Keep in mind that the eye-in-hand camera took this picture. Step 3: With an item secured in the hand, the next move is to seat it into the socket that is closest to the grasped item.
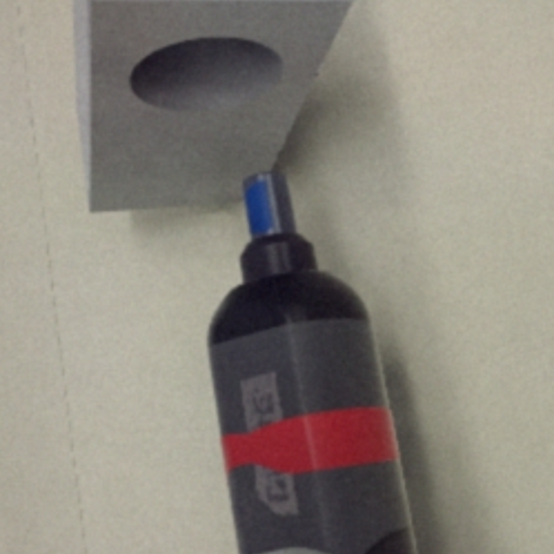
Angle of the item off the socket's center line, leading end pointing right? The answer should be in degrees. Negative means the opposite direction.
0

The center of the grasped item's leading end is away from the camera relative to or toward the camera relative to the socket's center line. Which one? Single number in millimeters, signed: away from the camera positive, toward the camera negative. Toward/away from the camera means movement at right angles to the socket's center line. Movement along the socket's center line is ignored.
9.7
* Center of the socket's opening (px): [208, 77]
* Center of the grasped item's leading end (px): [264, 180]
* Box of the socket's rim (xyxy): [129, 36, 284, 112]
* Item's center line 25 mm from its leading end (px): [283, 289]
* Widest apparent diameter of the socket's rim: 155 px
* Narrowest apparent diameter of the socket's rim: 73 px
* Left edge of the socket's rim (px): [130, 87]
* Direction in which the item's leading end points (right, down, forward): [-0.18, -0.96, 0.21]
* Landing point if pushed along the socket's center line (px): [249, 92]
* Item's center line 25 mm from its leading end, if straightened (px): [282, 289]
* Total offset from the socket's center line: 12.8 mm
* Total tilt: 1 deg
